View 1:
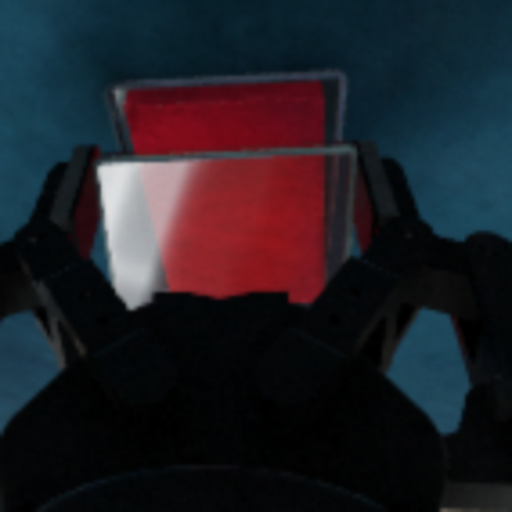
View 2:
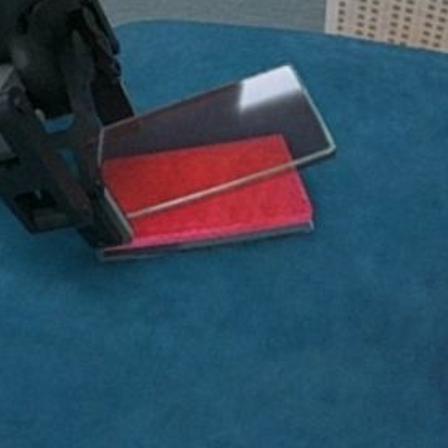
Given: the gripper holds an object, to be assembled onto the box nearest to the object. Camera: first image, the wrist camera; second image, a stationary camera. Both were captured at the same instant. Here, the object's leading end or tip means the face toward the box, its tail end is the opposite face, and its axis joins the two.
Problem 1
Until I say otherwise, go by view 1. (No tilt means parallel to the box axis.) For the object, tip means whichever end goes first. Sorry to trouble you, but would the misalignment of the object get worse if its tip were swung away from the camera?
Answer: Yes

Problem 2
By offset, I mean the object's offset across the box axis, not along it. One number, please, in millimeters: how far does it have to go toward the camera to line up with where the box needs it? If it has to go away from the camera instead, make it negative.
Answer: +3 mm

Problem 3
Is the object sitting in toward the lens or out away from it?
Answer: out
